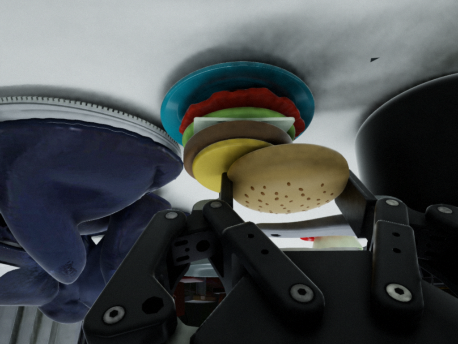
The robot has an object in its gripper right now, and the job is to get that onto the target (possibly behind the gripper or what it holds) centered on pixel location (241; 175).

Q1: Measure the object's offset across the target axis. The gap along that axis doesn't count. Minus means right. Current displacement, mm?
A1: -25.4 mm
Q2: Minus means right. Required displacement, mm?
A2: 25.4 mm
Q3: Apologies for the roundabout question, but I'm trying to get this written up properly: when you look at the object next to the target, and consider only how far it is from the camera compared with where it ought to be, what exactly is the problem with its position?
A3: It's too close to the camera
